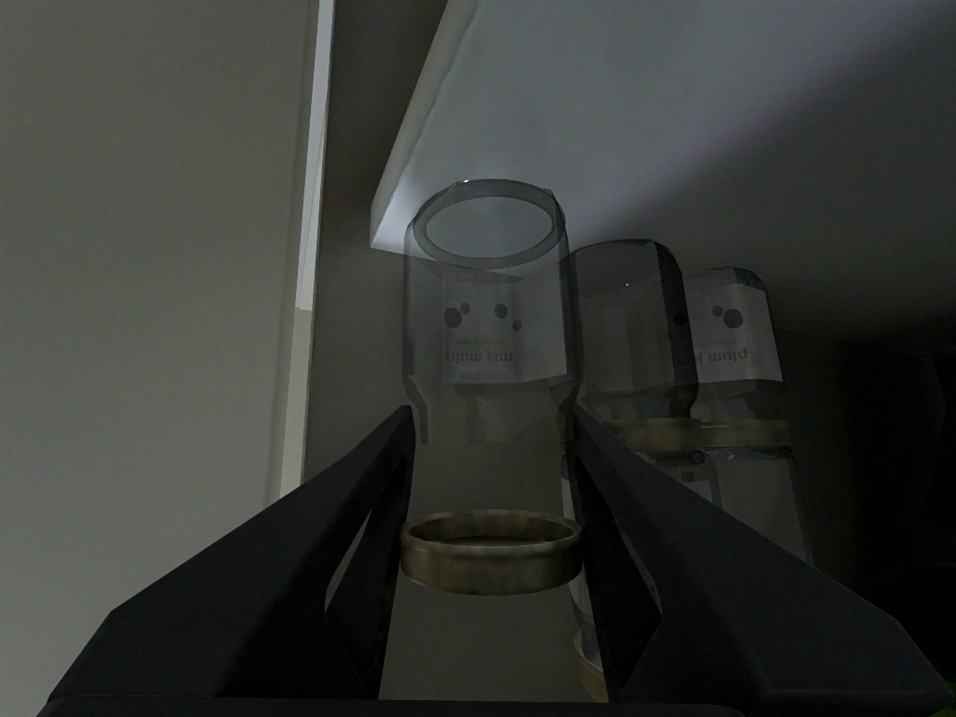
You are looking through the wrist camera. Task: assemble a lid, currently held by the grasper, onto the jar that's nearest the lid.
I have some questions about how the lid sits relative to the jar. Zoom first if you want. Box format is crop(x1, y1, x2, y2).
crop(260, 300, 610, 650)
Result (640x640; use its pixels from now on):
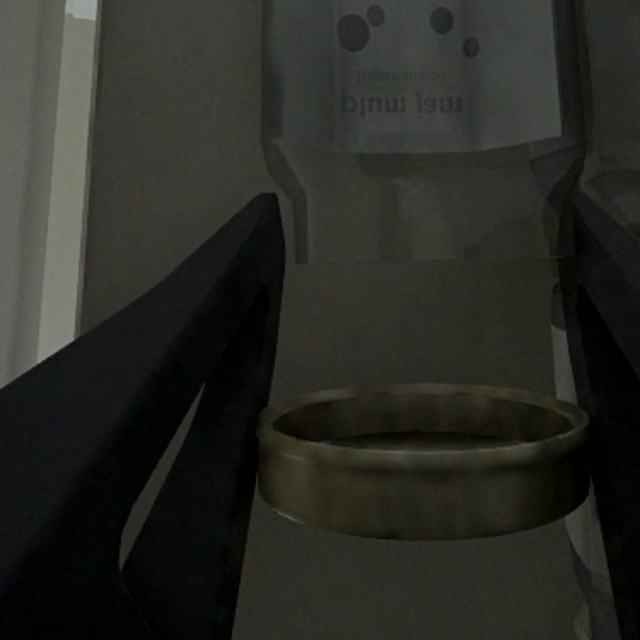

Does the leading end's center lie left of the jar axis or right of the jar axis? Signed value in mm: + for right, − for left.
-2

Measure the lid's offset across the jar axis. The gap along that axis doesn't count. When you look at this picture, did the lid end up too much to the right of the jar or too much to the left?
left

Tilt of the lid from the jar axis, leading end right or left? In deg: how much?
1.2° right
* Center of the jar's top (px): (433, 260)
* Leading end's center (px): (421, 409)
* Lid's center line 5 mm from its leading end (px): (422, 446)
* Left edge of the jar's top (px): (296, 264)
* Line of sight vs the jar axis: 89.8°
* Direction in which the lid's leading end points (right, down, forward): [0.00, -0.98, 0.21]
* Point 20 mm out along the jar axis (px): (438, 403)
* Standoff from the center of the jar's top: 21 mm
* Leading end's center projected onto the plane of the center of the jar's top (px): (417, 261)
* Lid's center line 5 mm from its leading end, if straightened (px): (423, 446)
